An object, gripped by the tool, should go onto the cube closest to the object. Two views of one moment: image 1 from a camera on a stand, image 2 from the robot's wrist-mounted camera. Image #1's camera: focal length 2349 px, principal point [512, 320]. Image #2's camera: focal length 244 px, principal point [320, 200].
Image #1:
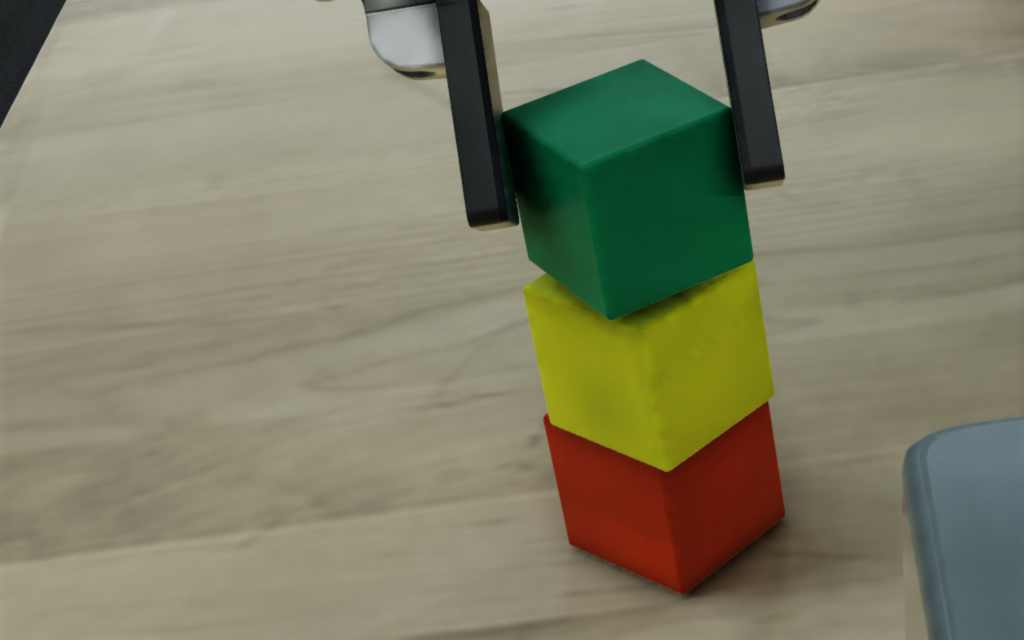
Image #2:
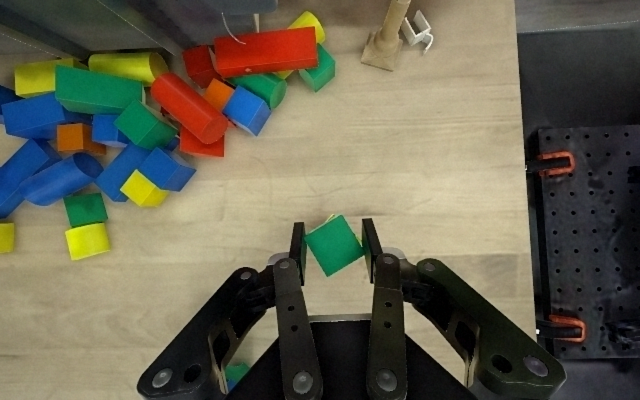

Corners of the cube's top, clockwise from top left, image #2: [333, 214], [362, 241], [336, 269], [307, 241]
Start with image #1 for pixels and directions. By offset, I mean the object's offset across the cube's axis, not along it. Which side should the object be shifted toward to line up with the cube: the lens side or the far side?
the far side
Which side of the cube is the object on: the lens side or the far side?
the lens side
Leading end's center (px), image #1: [639, 261]
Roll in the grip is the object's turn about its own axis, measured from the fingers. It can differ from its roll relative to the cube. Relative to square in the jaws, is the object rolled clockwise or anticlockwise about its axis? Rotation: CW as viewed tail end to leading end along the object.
Anticlockwise
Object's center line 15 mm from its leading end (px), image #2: [334, 242]
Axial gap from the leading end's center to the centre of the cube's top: 2.6 mm
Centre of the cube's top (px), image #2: [335, 241]
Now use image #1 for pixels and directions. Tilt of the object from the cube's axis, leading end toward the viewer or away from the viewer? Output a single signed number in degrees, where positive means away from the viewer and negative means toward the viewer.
-0.1
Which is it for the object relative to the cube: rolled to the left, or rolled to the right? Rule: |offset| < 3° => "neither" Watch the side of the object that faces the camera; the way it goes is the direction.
Left
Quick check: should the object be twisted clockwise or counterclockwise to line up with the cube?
counterclockwise
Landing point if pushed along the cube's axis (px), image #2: [333, 239]
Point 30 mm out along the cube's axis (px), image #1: [609, 116]
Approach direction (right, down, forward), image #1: [0.18, 0.85, 0.49]
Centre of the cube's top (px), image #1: [637, 270]
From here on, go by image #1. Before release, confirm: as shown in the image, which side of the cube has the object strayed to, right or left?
Right
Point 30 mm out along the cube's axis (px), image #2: [336, 247]
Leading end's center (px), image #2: [333, 240]
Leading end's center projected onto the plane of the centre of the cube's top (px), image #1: [642, 274]
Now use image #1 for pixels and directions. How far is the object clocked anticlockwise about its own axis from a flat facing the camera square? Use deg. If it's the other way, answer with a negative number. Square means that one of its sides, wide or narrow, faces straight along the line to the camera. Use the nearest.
25.6
